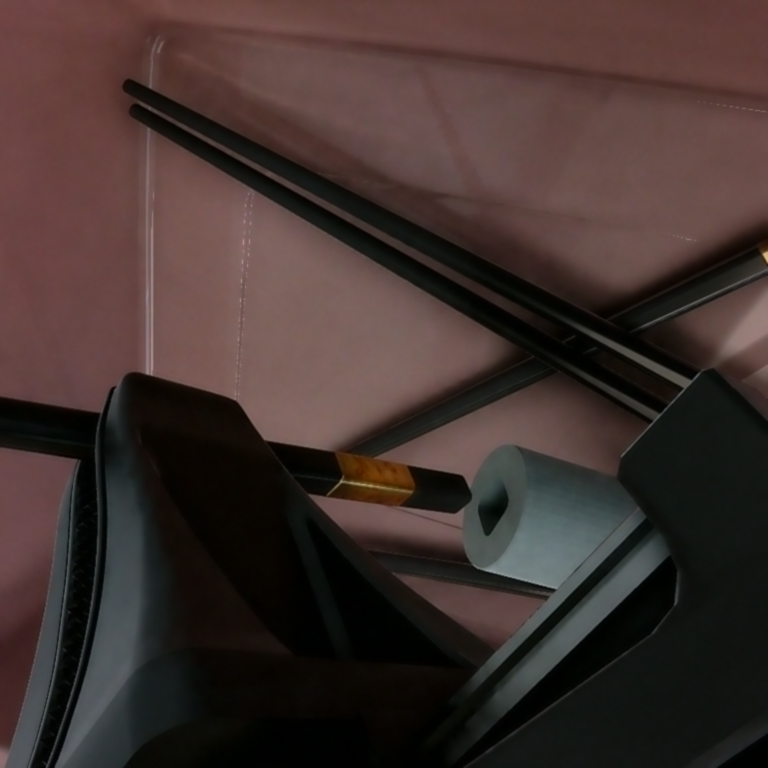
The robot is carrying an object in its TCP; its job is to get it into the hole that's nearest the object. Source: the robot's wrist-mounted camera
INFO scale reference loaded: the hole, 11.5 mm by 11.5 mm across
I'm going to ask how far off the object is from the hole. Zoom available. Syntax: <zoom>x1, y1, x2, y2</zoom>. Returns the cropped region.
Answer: <zoom>360, 410, 590, 640</zoom>
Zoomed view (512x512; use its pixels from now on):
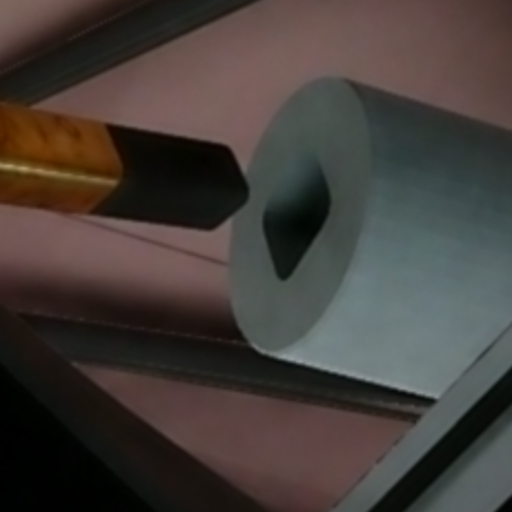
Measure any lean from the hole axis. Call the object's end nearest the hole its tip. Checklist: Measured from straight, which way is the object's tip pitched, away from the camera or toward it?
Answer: The tip is pitched 24° away from the camera.
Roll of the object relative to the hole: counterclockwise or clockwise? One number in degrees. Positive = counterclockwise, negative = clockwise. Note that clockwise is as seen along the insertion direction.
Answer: -10
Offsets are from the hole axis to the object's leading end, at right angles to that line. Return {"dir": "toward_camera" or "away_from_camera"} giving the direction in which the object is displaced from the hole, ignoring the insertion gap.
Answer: {"dir": "toward_camera"}
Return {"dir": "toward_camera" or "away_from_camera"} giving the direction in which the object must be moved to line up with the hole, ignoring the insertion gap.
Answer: {"dir": "away_from_camera"}
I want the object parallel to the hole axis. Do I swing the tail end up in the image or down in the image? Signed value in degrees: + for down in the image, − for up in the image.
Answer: -5
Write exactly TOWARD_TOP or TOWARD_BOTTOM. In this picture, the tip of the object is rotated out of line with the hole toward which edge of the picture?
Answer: TOWARD_TOP
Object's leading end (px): (220, 188)
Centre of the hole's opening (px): (295, 211)
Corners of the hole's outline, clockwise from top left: (309, 133), (335, 207), (281, 291), (258, 215)
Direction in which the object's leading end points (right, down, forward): [0.72, 0.19, 0.67]
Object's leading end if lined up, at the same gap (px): (207, 186)
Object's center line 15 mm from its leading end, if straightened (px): (80, 148)
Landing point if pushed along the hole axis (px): (309, 213)
